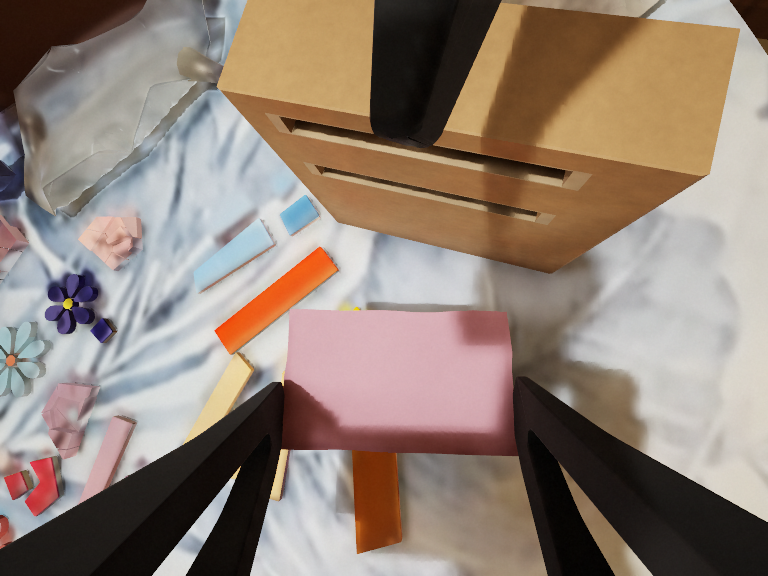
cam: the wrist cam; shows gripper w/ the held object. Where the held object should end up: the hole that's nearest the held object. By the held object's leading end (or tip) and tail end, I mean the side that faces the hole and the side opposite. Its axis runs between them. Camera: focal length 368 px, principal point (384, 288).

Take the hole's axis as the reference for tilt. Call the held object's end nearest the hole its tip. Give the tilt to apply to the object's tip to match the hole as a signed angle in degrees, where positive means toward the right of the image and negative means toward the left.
+16°
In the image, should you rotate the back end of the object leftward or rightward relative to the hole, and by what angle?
Leftward, 16°
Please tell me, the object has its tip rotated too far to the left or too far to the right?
Too far to the left.
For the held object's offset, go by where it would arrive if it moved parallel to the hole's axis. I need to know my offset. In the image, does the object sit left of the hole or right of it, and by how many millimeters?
Right of it, 2.8 mm
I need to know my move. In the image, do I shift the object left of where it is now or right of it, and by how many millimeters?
Left of it, 2.8 mm
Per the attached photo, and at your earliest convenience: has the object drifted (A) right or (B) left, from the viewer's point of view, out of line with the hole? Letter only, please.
A
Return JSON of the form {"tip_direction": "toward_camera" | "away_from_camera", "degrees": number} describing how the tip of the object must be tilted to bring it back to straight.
{"tip_direction": "toward_camera", "degrees": 5}
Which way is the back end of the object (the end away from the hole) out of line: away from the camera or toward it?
Toward it
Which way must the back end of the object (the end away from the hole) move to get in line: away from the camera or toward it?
Away from the camera
